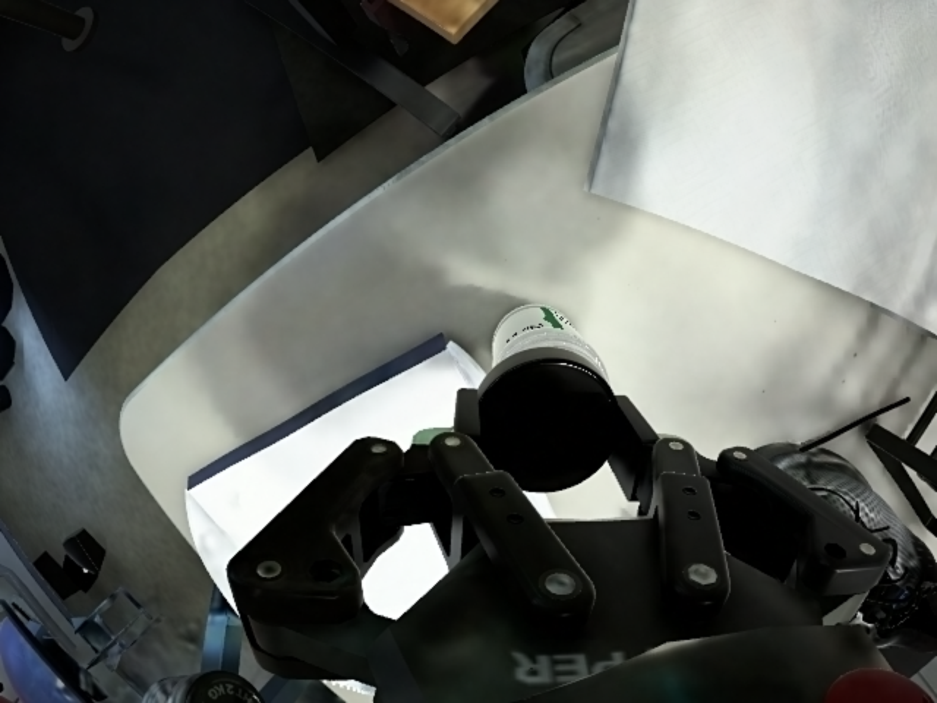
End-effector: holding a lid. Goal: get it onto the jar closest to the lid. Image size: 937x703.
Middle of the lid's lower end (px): (543, 414)
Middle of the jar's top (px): (554, 403)
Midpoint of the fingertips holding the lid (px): (540, 414)
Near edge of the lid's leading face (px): (523, 349)
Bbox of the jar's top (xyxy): [496, 346, 610, 456]
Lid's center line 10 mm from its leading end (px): (546, 427)
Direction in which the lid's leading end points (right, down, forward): [0.02, -0.29, 0.96]
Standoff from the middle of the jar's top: 9 mm
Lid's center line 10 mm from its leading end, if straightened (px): (545, 425)
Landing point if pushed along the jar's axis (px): (540, 406)
